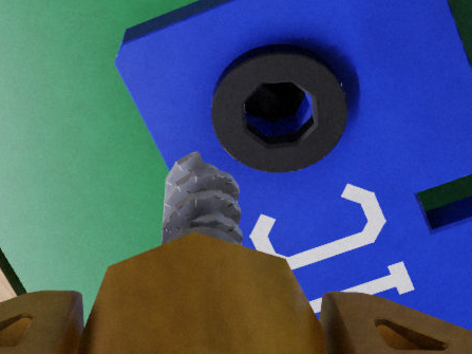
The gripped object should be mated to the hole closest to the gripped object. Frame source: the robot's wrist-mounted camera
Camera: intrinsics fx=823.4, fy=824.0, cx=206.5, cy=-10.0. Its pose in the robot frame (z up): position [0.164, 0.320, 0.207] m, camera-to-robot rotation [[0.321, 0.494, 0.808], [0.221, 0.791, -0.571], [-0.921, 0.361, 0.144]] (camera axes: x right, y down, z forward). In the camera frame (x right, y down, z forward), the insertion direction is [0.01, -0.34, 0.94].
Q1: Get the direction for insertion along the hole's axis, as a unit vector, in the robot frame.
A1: [0.59, -0.81, 0.00]

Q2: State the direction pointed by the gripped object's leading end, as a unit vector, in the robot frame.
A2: [0.58, -0.82, 0.01]

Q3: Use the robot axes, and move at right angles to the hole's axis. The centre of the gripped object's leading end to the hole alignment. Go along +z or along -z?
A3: -z

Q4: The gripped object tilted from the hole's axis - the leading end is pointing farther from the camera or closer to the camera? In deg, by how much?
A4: closer, 1 degree

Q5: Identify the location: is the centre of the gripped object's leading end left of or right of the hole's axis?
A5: left

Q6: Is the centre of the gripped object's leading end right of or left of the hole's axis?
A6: left

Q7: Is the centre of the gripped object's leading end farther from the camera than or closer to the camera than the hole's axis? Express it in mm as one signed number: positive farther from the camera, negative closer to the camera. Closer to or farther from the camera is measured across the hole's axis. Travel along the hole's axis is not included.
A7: -6.7

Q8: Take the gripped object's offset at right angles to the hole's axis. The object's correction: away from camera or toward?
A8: Away from the camera.

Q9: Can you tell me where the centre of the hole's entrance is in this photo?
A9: (279, 115)

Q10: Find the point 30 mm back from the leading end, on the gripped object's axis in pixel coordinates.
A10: (201, 341)

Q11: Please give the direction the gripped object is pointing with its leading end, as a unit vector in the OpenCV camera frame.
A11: [0.00, -0.35, 0.94]

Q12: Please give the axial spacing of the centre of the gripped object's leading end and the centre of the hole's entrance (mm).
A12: 29.2 mm

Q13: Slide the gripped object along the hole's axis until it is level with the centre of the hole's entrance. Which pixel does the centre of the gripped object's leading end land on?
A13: (204, 85)
